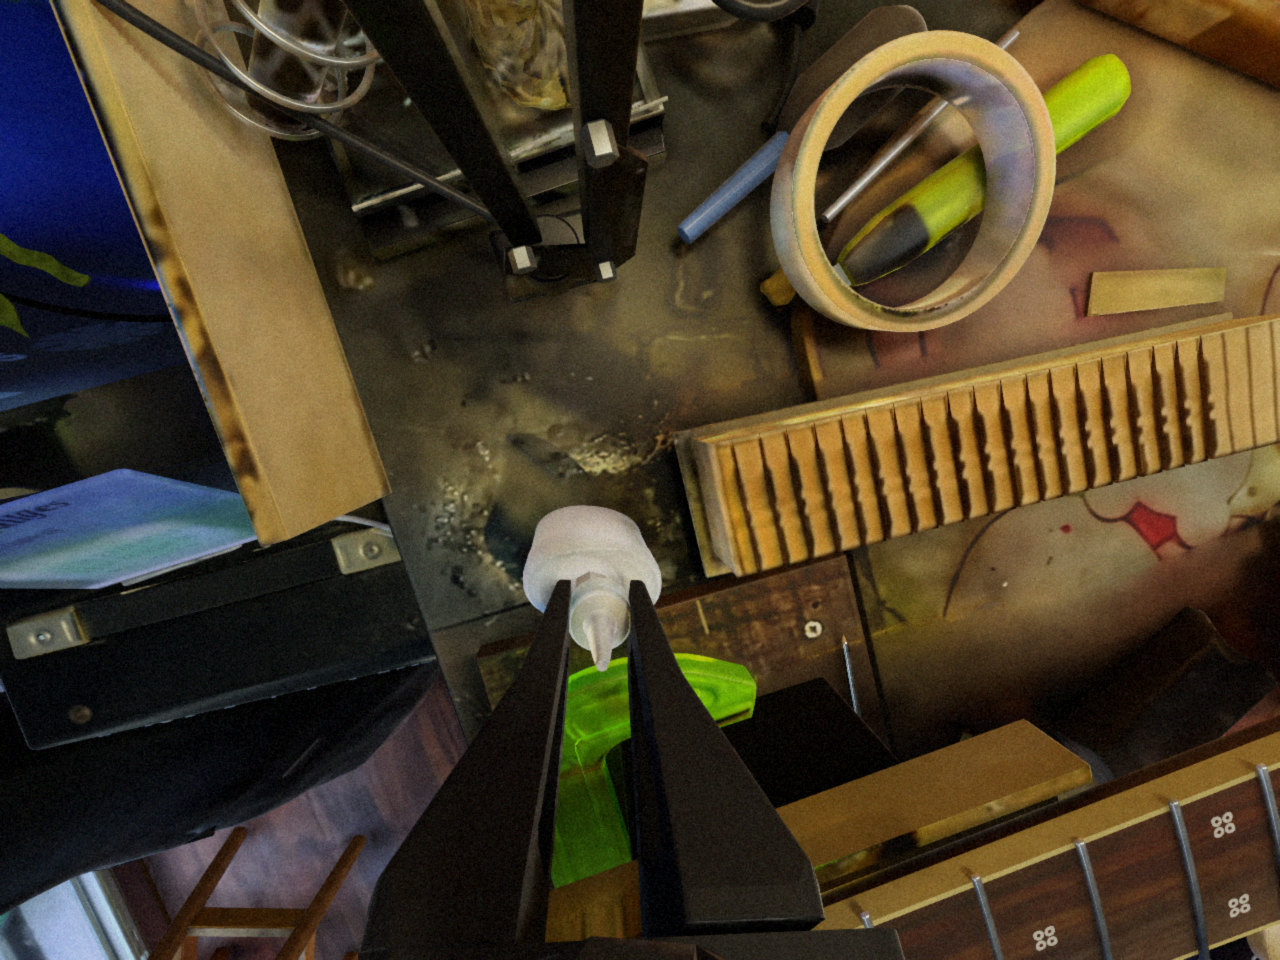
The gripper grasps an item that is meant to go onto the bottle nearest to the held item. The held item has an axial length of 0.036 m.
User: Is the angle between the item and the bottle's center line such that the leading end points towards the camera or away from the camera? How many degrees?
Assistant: Away, 1°
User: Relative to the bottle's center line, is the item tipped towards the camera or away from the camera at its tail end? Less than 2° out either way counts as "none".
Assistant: none
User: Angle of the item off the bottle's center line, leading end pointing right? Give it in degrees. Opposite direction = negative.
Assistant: 1
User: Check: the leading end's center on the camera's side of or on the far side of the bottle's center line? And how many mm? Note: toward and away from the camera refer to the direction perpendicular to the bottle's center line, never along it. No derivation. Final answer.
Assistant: Camera's side, 2.9 mm
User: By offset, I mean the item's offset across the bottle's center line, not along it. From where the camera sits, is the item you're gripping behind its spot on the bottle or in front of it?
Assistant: In front
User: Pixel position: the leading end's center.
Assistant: (599, 607)
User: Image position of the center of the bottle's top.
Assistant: (592, 599)
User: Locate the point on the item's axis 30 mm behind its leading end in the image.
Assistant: (601, 654)
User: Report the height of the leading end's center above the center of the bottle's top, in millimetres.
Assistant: 15.1 mm
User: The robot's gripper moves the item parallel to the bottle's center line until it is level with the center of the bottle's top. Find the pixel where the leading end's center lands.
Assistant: (597, 589)
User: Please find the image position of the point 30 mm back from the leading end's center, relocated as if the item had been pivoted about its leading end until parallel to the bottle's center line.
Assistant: (603, 656)
